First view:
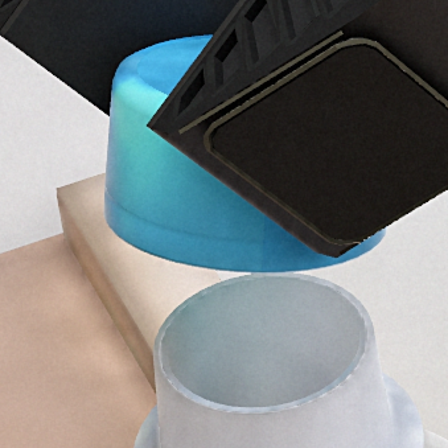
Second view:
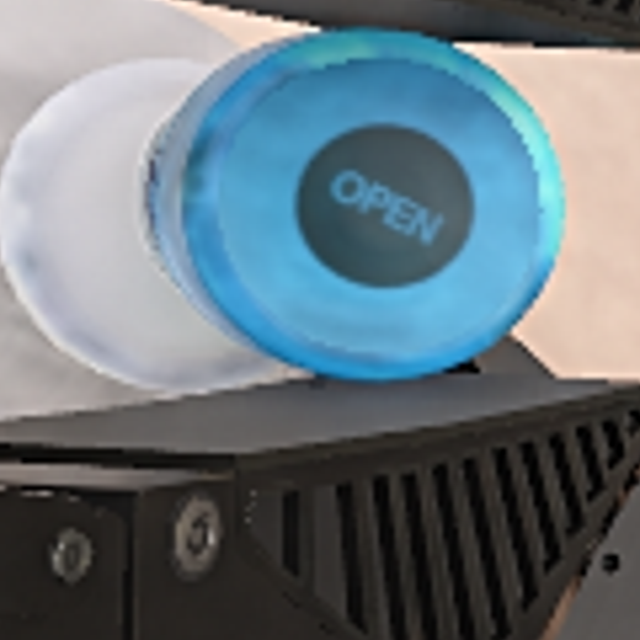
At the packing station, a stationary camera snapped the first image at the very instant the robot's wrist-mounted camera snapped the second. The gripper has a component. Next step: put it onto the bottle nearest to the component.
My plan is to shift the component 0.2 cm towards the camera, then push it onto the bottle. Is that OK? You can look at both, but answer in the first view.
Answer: Not yet. Tilt the component's tail end 11° left and 17° towards the camera, pivoting on its leading end. Then make that move, and guide it straight on.
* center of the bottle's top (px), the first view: [263, 342]
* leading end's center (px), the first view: [245, 221]
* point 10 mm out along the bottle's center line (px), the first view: [253, 273]
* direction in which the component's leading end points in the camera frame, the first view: [-0.07, 0.94, 0.34]
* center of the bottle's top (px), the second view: [266, 205]
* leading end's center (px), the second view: [345, 201]
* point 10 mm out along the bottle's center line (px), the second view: [320, 191]
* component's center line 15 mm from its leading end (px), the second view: [381, 205]
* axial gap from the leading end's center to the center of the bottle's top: 1.6 cm
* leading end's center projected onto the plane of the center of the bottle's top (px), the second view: [258, 223]
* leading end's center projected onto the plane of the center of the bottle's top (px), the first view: [260, 331]
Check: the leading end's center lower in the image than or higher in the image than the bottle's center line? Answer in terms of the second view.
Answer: lower
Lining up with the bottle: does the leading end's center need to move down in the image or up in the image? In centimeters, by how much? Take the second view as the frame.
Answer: up, 0.1 cm
